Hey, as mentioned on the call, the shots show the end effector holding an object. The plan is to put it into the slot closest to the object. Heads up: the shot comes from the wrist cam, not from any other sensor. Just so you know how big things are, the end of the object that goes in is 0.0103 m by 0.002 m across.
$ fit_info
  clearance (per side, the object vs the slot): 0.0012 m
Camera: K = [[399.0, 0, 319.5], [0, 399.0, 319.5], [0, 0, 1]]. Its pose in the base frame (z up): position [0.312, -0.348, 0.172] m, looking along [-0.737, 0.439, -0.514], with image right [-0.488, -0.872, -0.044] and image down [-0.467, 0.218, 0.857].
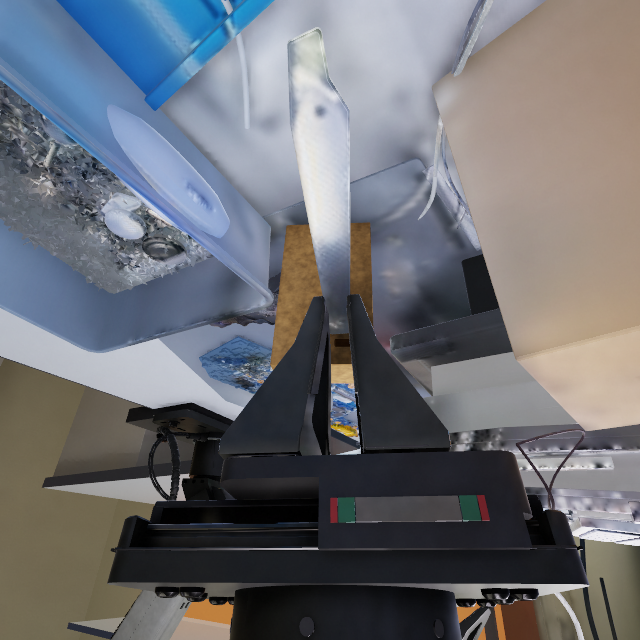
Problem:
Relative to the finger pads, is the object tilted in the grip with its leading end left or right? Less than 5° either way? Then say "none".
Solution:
none

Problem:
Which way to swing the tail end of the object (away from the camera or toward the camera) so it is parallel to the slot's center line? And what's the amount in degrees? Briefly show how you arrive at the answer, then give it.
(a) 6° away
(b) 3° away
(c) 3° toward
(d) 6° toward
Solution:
Leading end at (340, 332)
50 mm back along its center line: (333, 251)
If it were straight, that would be at (333, 262)
The difference has a component of 11.5 px away from the camera
At about 2.2 px/mm, that's 11.5 / 2.2 = 5.2 mm
Its tail end leans asin(5.2 / 50) = 6° that way, so its leading end points toward the camera
So: d

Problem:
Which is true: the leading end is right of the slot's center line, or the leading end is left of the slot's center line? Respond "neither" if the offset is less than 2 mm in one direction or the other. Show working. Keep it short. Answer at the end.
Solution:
Leading end at (340, 332), slot at (347, 342)
Gap along the axis ≈ 13.7 mm
Pushed straight in, it lands at (341, 346)
Its miss has a component of 6.0 px left
Scale that way ≈ 2.07 px/mm
Offset = 6.0 / 2.07 = 2.9 mm
So: Left

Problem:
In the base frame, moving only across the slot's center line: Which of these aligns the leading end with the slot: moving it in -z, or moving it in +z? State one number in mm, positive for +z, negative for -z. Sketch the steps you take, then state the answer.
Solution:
Move right ≈ 2.9 mm, along [-0.41, -0.91, -0.09]
Move away from the camera ≈ 1.8 mm, along [0.04, 0.08, -1.00]
z: 2.9 × -0.09 + 1.8 × -1.0 = -2.1 mm
So: -2.1

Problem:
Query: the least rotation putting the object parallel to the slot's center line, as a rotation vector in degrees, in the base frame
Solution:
[-2, -6, 0]

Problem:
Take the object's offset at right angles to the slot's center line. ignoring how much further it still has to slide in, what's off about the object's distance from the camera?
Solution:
it's too close

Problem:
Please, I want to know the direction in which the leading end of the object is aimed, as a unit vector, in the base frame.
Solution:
[-0.91, 0.40, 0.10]
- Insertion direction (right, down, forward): [0.09, 0.52, 0.85]
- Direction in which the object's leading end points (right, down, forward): [0.09, 0.60, 0.79]
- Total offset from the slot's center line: 3.4 mm
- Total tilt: 6°
